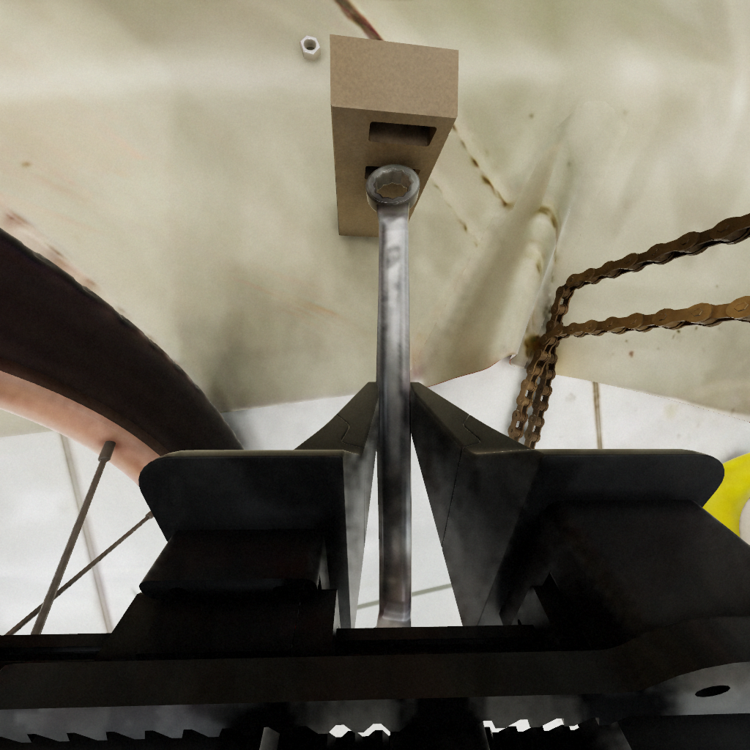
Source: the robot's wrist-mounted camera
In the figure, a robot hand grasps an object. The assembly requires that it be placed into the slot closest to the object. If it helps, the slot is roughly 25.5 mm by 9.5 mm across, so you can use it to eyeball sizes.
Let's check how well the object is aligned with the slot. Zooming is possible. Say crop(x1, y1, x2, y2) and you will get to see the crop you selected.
crop(310, 120, 560, 370)
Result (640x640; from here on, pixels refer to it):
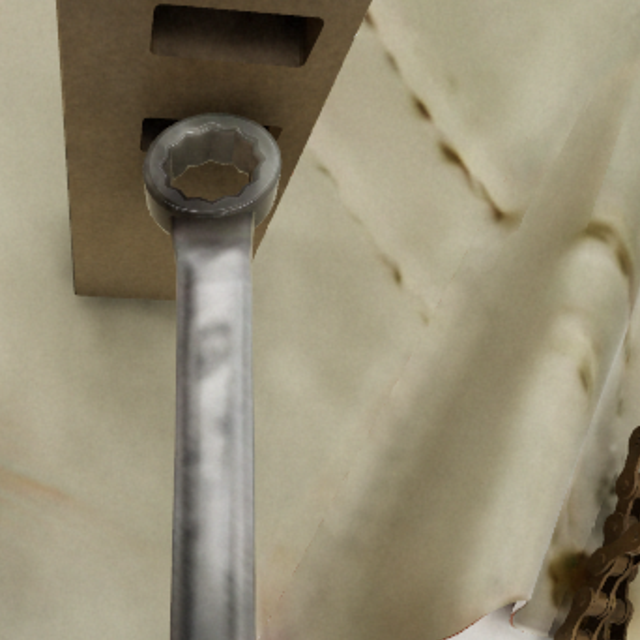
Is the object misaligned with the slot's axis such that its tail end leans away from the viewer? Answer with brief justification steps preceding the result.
If it were straight, the object would be seen about 57° from end-on
It's seen about 48° from end-on
Its tail end leans 57 - 48 = 9° toward the viewer, so its leading end points away from the viewer
Answer: No
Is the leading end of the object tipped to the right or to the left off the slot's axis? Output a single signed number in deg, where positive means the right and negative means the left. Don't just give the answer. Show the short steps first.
Leading end at [210, 128]
50 mm back along its center line: [211, 398]
If it were straight, that would be at [209, 413]
The difference has a component of 1.2 px to the right
At about 5.59 px/mm, that's 1.2 / 5.59 = 0.2 mm
Its tail end leans asin(0.2 / 50) = 0° that way
Answer: 0
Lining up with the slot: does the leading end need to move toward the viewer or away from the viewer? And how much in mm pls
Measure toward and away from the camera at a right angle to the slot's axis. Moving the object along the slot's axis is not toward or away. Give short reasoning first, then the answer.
Leading end at [210, 128], slot at [209, 139]
Gap along the axis ≈ 0.9 mm
Pushed straight in, it lands at [210, 123]
Its miss has a component of 16.2 px toward the viewer
Scale that way ≈ 3.78 px/mm
Offset = 16.2 / 3.78 = 4.3 mm
Answer: Away, 4.3 mm
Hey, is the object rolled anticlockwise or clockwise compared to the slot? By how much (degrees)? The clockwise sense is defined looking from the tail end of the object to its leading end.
Anticlockwise, 11°
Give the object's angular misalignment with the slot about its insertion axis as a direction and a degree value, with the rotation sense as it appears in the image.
anticlockwise 11 deg
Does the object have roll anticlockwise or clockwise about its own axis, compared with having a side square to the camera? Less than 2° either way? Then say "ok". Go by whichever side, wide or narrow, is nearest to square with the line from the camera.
ok
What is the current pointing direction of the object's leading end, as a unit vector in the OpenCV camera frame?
[0.00, -1.00, 0.08]
